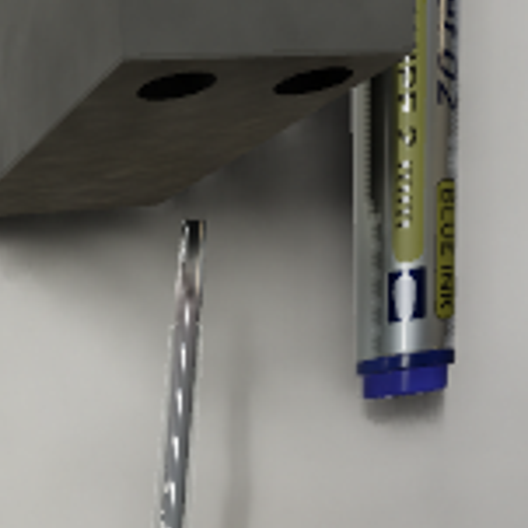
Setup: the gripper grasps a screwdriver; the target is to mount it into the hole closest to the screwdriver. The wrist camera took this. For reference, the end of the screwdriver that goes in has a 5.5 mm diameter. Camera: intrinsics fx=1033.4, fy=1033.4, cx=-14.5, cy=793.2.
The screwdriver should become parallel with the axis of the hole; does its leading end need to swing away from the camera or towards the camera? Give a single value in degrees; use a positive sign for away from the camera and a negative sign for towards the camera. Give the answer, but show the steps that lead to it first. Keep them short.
If it were straight, the screwdriver would be seen about 80° from end-on
It's seen about 77° from end-on
Its tail end leans 80 - 77 = 3° towards the camera, so its leading end points away from the camera
So: -3

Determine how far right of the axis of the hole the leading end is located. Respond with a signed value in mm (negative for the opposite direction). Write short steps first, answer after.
Leading end at (194,220), hole at (176,86)
Gap along the axis ≈ 16.2 mm
Pushed straight in, it lands at (188,89)
Its miss has a component of 12.0 px right
Scale that way ≈ 7.57 px/mm
Offset = 12.0 / 7.57 = 1.6 mm
So: 1.6

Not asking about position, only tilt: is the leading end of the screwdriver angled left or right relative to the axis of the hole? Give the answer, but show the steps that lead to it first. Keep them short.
Leading end at (194,220)
30 mm back along its center line: (177,443)
If it were straight, that would be at (204,442)
The difference has a component of 26.9 px left
At about 6.8 px/mm, that's 26.9 / 6.8 = 4.0 mm
Its tail end leans asin(4.0 / 30) = 8° that way, so its leading end points right
So: Right

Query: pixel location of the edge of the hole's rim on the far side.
(177,98)

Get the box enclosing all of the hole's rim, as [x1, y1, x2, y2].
[136, 71, 216, 100]

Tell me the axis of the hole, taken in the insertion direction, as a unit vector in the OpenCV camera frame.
[-0.11, -0.94, -0.31]

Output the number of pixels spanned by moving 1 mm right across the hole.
7.6

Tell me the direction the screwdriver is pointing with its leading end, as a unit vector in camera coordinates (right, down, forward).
[0.03, -0.96, -0.27]
